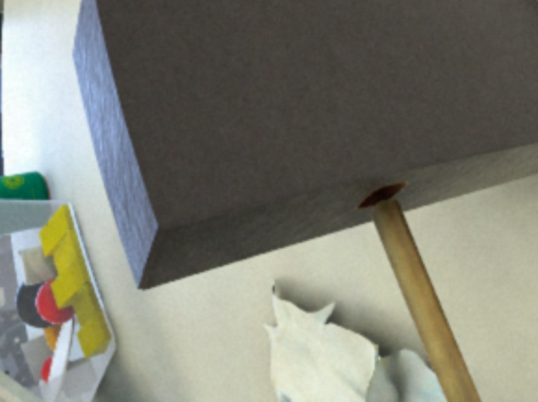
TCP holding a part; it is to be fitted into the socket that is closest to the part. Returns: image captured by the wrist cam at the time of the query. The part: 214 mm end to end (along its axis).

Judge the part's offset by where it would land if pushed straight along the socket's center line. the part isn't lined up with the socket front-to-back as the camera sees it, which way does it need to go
forward, toward the camera
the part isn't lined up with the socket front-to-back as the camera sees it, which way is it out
back, away from the camera
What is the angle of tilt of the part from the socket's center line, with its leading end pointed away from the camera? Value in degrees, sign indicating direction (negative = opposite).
9.1
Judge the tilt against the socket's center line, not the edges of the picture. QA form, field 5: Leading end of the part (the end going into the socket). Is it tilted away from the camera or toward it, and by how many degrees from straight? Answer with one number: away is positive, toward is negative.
9.1°
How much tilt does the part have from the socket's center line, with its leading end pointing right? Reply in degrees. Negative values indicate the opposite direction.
4.7
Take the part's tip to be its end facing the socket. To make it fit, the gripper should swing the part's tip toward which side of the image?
Left
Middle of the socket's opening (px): (382, 195)
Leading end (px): (383, 205)
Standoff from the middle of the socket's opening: 0.7 mm
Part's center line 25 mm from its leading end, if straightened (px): (452, 340)
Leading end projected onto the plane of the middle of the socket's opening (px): (381, 202)
